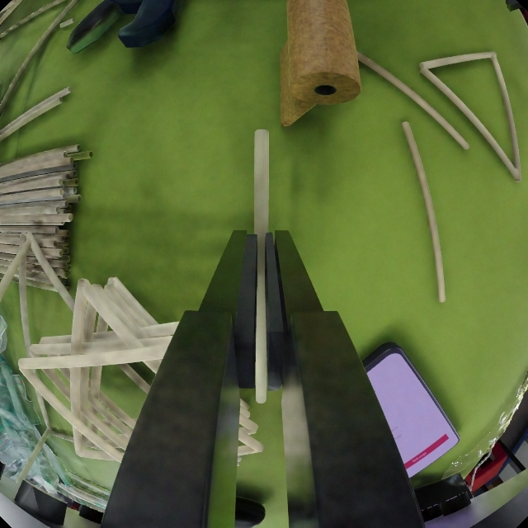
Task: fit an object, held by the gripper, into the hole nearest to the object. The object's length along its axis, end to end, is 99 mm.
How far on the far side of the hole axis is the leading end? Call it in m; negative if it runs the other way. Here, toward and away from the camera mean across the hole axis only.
-0.0041

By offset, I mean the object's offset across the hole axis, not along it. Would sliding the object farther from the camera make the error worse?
No

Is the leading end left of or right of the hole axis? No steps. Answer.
Left

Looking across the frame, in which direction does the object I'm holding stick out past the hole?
To the left.

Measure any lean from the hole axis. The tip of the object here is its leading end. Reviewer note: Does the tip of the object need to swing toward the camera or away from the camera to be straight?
The tip needs to swing 5° away from the camera.

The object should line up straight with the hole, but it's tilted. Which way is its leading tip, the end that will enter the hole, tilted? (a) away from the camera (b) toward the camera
b
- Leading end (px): [261, 130]
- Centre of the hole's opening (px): [325, 90]
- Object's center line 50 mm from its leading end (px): [261, 291]
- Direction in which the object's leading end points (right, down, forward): [0.01, -0.97, -0.26]
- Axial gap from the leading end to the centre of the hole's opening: 0.0168 m
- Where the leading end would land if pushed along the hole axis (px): [262, 83]
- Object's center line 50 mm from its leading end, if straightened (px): [259, 295]
